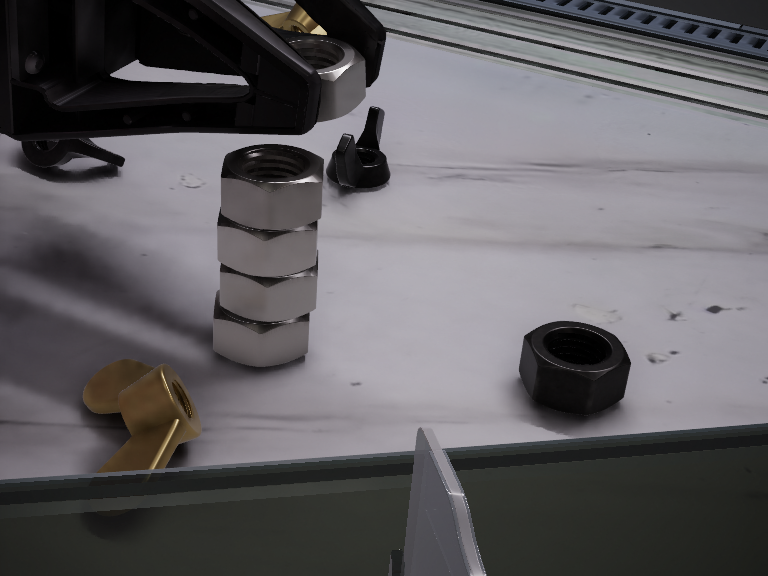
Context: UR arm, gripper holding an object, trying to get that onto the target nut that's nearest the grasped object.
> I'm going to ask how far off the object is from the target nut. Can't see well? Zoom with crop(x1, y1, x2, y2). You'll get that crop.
crop(100, 0, 410, 310)
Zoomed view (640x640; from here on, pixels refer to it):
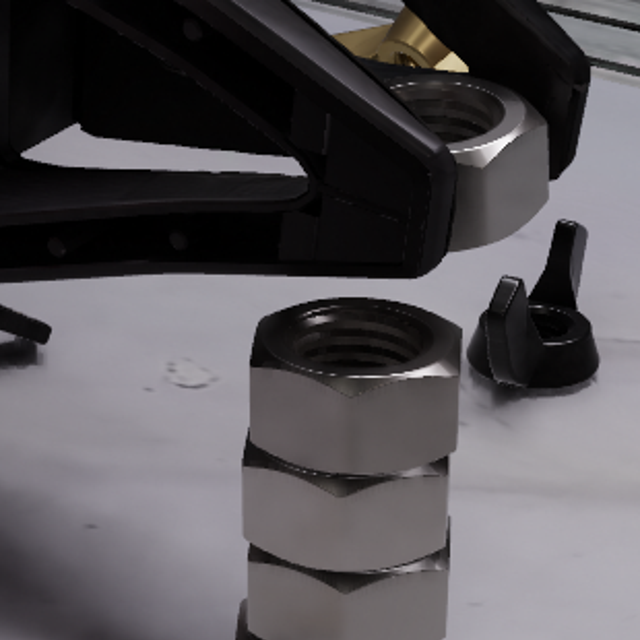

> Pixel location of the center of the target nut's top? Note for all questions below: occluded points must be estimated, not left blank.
[360, 334]

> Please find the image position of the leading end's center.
[433, 210]

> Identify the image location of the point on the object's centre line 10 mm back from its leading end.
[429, 129]

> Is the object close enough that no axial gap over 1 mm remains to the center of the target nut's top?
no

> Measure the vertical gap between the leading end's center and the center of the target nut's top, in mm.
10.9 mm

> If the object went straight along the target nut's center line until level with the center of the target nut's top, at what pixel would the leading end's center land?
[429, 297]

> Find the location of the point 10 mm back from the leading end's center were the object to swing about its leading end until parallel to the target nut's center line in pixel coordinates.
[437, 127]

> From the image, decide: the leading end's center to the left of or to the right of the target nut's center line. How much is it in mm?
right, 7.8 mm

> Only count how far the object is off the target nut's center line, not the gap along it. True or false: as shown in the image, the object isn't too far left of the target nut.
True

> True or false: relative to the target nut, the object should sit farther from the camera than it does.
False

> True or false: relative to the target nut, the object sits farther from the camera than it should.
True

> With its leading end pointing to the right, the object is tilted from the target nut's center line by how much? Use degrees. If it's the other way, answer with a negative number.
5

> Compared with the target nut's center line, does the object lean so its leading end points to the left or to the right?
right
